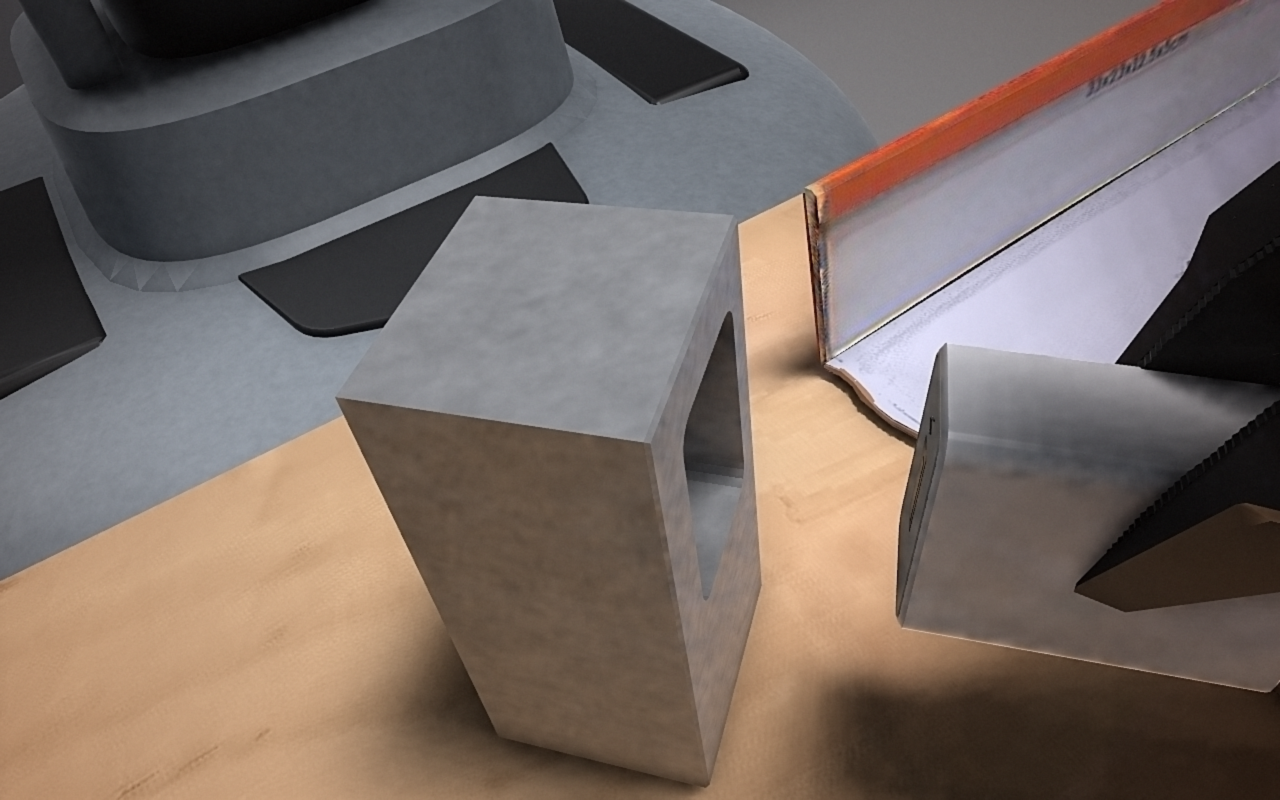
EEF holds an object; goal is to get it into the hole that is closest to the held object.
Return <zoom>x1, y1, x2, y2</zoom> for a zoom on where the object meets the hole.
<zoom>480, 50, 1230, 800</zoom>
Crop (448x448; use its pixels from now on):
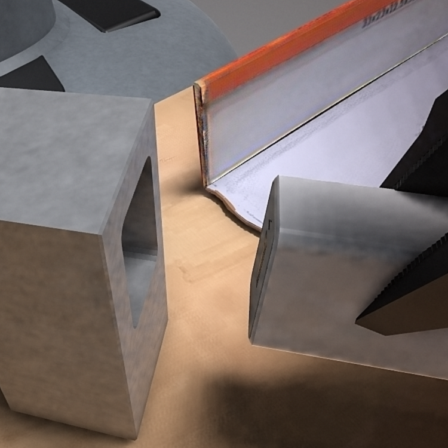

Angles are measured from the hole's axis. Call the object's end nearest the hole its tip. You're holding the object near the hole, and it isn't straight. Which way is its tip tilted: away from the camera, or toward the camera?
toward

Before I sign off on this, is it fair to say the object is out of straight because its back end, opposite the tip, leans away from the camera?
Yes

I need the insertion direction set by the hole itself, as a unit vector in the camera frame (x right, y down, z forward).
[-0.95, -0.13, 0.29]

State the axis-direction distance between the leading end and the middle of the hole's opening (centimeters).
2.7

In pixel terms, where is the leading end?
(260,260)

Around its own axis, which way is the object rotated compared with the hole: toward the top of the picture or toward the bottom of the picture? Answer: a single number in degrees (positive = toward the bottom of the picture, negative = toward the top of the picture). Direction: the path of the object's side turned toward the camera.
-8

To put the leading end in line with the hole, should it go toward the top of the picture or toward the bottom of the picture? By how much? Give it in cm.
0.0 cm

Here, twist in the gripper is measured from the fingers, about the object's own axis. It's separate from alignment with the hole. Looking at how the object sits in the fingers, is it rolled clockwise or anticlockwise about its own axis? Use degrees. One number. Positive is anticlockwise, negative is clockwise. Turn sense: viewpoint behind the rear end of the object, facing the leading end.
-8

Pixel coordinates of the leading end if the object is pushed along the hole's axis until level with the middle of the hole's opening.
(145,243)

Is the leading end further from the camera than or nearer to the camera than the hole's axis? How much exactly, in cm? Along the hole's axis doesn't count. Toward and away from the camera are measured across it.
0.3 cm further

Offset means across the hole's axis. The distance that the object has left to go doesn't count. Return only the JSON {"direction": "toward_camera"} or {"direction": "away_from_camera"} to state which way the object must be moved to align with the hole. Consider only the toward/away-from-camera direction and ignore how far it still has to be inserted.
{"direction": "toward_camera"}
